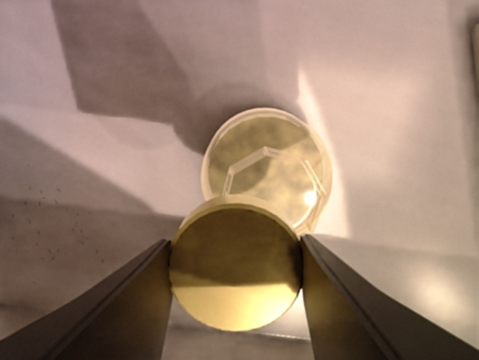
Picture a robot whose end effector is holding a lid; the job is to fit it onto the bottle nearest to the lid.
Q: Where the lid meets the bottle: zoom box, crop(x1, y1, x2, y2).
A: crop(140, 70, 430, 360)
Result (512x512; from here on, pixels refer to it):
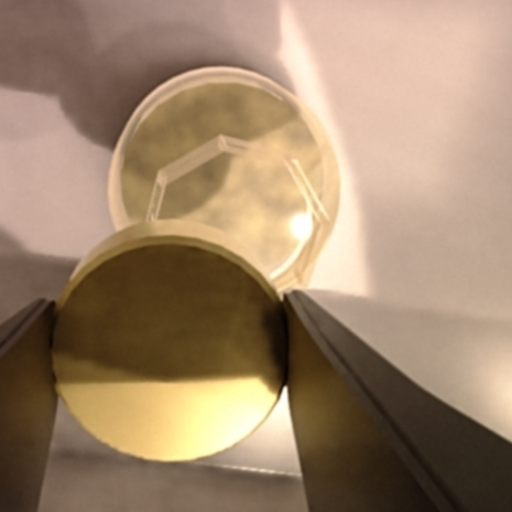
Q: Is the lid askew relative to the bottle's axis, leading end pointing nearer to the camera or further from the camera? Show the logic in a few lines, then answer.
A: Leading end at [170, 327]
10 mm back along its center line: [169, 356]
If it were straight, that would be at [169, 360]
The difference has a component of 4.5 px nearer to the camera
At about 5.92 px/mm, that's 4.5 / 5.92 = 0.8 mm
Its back end leans asin(0.8 / 10) = 5° that way, so its leading end points further from the camera
Final answer: further
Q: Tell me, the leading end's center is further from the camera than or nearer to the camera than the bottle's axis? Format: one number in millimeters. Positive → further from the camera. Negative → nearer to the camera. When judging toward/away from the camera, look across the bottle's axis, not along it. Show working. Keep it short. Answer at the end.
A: Leading end at [170, 327], bottle at [235, 235]
Gap along the axis ≈ 4.3 mm
Pushed straight on, it lands at [171, 314]
Its miss has a component of 74.2 px further from the camera
Scale that way ≈ 5.45 px/mm
Offset = 74.2 / 5.45 = 13.6 mm
Final answer: +13.6
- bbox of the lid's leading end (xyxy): [60, 219, 282, 426]
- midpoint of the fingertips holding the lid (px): [163, 311]
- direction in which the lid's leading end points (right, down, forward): [0.02, -0.21, 0.98]
